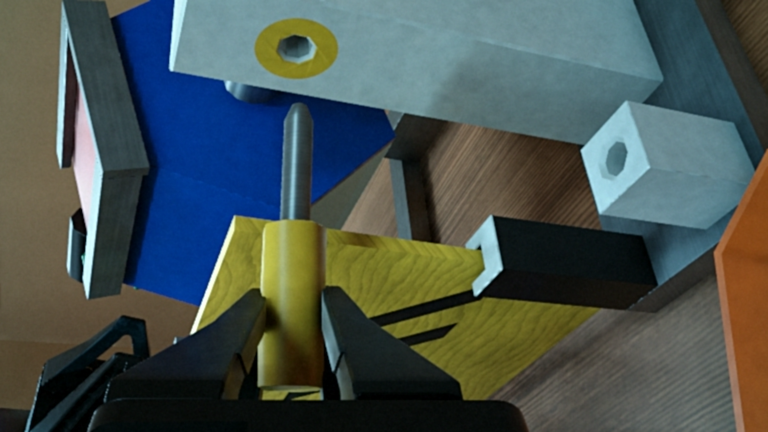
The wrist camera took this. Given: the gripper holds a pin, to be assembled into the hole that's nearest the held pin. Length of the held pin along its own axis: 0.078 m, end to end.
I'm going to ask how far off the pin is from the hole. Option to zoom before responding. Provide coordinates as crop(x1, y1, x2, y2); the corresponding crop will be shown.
crop(150, 0, 450, 300)
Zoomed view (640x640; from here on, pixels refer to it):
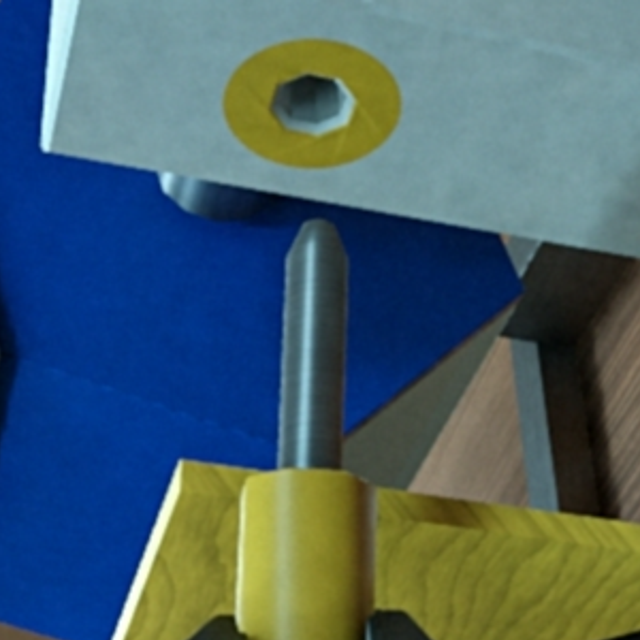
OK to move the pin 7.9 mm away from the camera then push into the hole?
No. Tilt the pin's rear end 4° right and 15° towards the camera, pivoting on its leading end. Then make that move, and guide it straight in.
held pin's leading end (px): (319, 225)
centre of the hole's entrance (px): (312, 106)
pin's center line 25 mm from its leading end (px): (312, 403)
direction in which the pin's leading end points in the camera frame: [0.00, -0.95, 0.31]
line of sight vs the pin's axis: 64°
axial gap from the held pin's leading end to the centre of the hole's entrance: 29.9 mm
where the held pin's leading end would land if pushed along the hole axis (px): (312, 66)
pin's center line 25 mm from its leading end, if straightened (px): (325, 377)
